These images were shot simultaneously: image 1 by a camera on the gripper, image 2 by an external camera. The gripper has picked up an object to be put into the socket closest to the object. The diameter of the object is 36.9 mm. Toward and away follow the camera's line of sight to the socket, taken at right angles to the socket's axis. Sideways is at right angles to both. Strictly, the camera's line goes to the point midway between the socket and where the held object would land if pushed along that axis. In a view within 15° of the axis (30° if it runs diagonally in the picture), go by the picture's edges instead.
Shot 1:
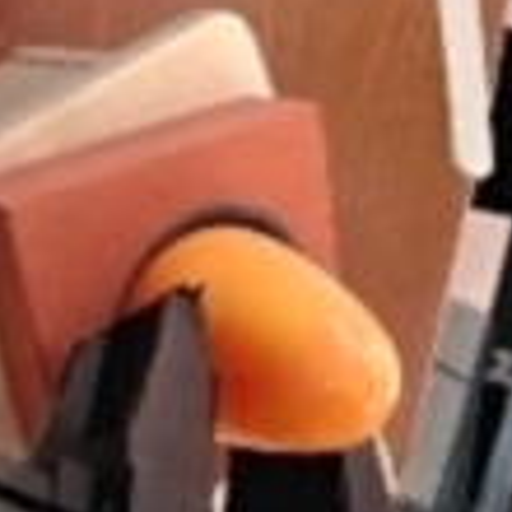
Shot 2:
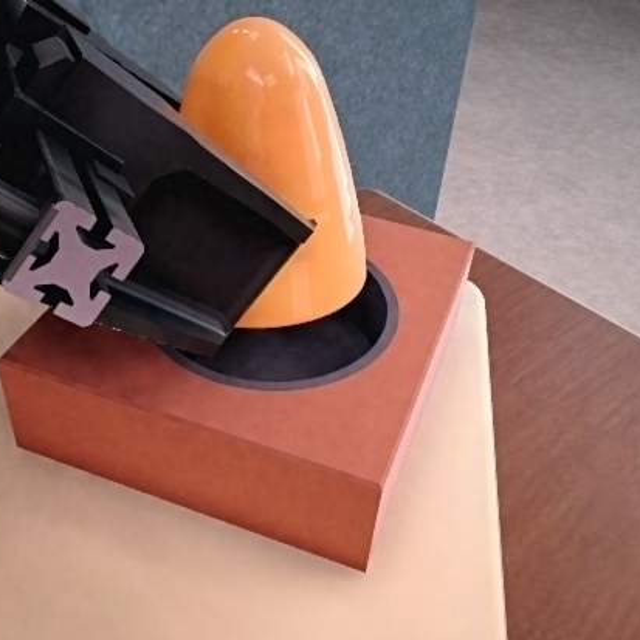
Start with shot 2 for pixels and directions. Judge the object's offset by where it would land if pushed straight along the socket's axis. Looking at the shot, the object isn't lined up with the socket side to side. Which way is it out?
Left

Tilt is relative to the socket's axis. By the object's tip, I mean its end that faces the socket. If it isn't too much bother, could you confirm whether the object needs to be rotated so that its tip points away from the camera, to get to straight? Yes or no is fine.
Yes

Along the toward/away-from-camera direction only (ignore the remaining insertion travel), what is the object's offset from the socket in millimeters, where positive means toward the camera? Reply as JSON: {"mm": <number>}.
{"mm": -2.6}

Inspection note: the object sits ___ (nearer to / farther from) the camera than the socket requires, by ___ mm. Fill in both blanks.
Farther from, 2.6 mm

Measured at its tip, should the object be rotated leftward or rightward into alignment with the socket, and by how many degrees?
Leftward, 3.8°

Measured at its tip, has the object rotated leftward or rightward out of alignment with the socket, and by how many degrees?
Rightward, 3.8°
